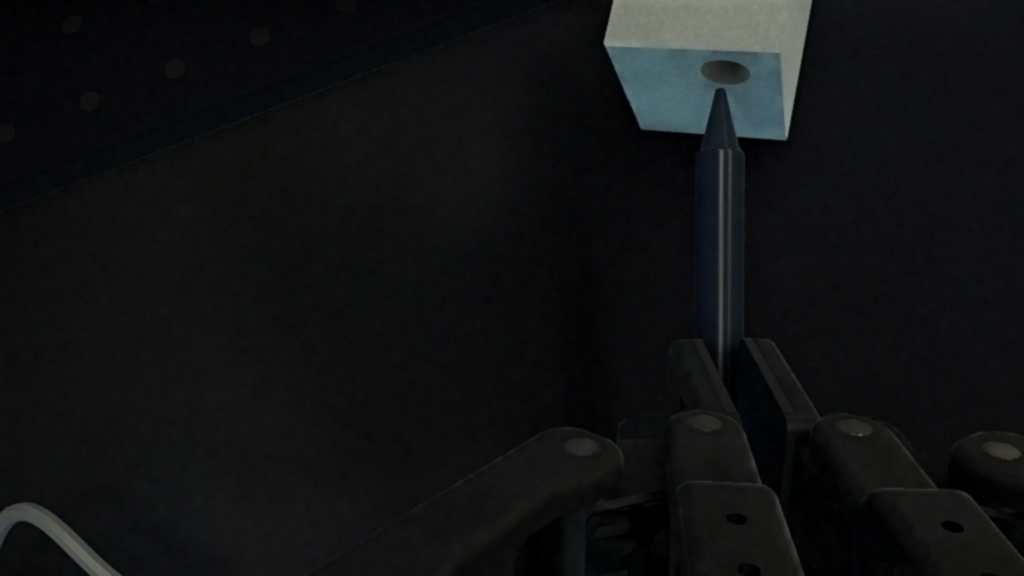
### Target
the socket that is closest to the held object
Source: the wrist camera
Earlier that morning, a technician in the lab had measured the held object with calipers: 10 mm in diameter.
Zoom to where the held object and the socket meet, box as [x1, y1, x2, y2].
[550, 0, 890, 340]
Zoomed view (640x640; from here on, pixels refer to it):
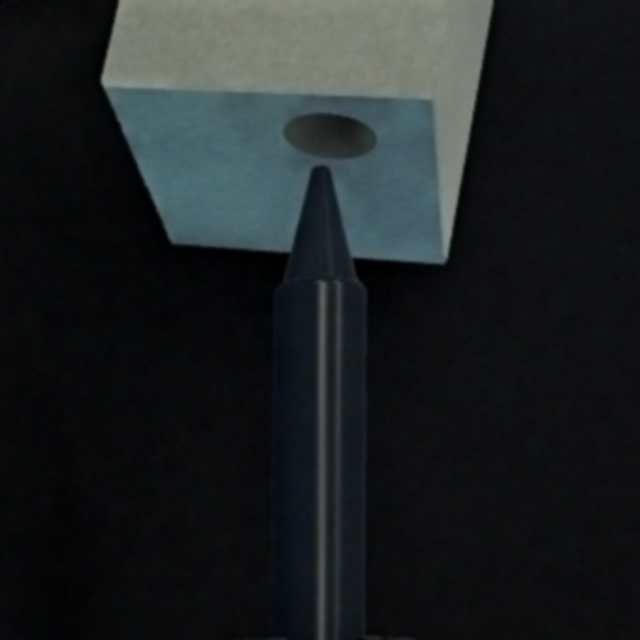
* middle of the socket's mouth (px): (329, 136)
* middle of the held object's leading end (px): (320, 167)
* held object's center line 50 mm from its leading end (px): (317, 609)
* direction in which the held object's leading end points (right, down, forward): [0.04, -0.99, 0.12]
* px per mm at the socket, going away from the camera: 4.1
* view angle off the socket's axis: 62.2°
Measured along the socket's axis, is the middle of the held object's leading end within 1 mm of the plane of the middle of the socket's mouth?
no
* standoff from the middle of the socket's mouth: 7.2 mm
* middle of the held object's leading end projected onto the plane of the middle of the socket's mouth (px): (332, 110)
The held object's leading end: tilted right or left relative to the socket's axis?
left
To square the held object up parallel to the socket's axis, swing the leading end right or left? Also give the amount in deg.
right, 10.2°
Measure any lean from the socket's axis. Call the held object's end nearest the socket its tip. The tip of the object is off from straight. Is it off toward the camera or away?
toward
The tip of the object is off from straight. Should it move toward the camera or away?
away
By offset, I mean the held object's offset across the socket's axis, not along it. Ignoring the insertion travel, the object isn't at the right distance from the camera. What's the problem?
It's too close to the camera.
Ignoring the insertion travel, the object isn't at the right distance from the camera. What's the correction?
Move it farther from the camera.
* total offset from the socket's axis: 6.3 mm
